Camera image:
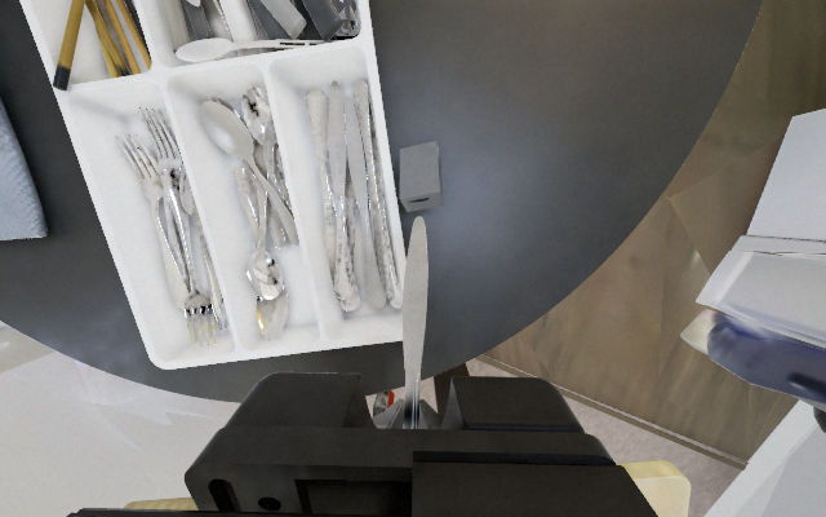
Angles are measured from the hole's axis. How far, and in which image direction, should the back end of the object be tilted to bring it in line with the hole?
3° to the right
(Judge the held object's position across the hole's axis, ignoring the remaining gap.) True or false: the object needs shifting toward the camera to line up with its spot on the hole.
False
